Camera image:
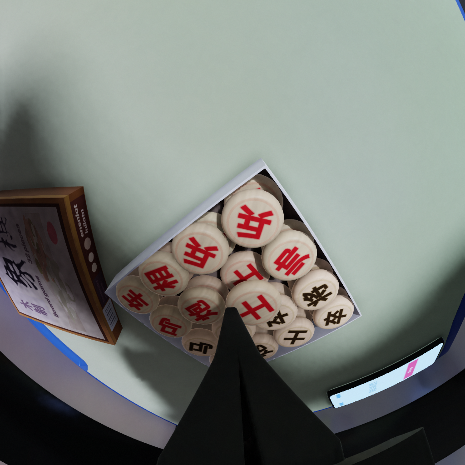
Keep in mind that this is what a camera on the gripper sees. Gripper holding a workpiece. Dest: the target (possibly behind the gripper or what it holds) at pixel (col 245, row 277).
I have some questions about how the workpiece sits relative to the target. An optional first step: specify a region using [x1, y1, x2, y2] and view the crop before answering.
[180, 240, 290, 350]
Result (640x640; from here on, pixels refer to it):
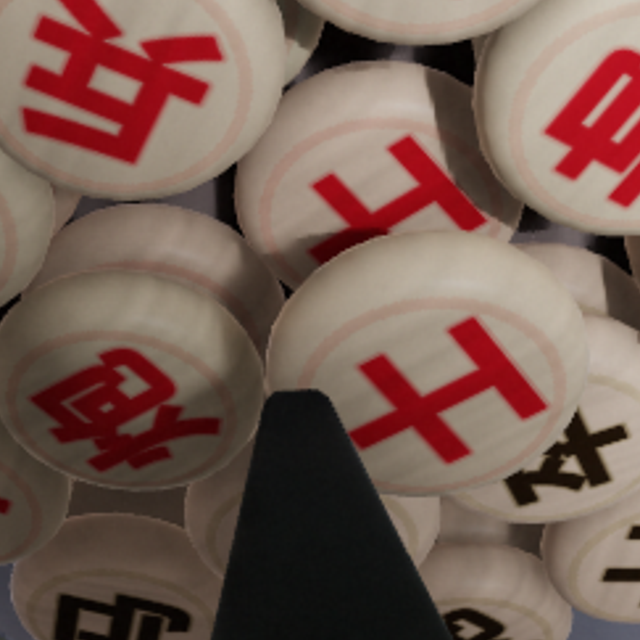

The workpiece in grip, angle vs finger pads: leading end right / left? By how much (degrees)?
Right, 4.5 degrees

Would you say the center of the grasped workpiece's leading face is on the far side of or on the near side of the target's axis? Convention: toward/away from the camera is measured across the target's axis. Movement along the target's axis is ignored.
Far side

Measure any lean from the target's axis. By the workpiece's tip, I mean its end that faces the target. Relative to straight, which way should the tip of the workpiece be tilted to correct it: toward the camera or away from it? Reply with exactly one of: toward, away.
toward

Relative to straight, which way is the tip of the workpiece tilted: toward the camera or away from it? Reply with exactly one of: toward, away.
away

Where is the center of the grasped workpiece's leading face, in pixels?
(424, 337)

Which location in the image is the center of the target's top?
(381, 218)

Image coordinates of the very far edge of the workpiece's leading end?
(429, 440)

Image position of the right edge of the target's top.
(520, 209)

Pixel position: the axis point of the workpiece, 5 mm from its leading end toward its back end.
(428, 377)

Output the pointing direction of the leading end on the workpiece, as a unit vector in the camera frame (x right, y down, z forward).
[0.00, -0.42, 0.91]

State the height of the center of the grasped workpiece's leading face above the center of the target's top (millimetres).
11.0 mm

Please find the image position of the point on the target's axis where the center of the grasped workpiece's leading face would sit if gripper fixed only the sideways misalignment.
(384, 302)

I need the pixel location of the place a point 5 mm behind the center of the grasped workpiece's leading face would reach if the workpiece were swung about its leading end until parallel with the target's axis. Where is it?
(427, 379)

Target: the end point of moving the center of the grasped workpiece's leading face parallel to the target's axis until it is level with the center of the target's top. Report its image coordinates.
(418, 254)
